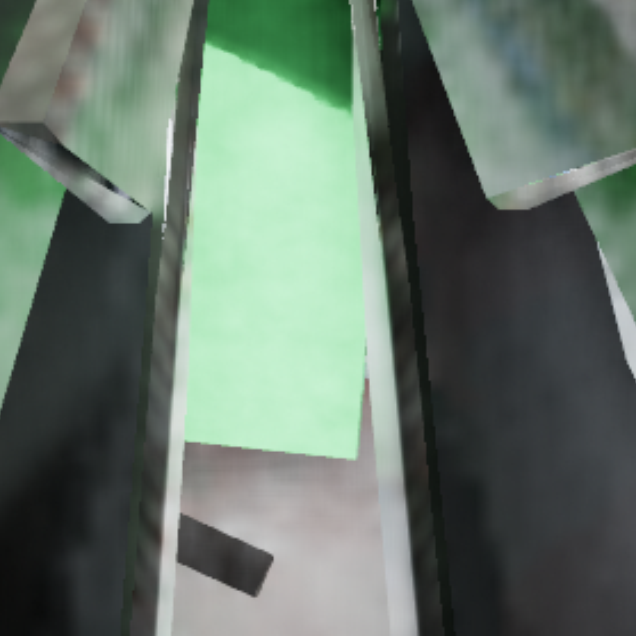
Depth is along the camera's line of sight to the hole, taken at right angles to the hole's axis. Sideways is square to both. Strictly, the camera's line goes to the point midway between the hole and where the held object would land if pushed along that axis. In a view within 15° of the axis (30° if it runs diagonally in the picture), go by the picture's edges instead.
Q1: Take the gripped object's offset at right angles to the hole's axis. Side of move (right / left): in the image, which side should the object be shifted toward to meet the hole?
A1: Left
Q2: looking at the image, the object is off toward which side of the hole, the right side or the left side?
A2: the right side
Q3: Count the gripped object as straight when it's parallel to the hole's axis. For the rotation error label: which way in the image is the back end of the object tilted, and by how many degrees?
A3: Left, 13°
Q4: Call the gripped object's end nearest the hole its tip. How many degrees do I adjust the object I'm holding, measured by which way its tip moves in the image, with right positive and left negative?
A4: -13°
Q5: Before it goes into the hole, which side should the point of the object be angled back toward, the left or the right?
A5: It should be angled back toward the left.
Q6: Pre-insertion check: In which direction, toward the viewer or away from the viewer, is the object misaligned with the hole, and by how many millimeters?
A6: Away from the viewer, 3.3 mm
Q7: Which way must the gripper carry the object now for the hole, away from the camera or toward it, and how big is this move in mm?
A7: Toward the camera, 3.3 mm.
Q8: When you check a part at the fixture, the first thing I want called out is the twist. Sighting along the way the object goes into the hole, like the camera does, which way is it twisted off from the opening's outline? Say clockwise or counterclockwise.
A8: counterclockwise
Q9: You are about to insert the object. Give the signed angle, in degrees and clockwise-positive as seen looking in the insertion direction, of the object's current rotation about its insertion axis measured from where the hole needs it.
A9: -13°
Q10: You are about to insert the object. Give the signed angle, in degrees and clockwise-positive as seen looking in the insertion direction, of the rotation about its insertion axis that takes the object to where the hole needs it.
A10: +13°
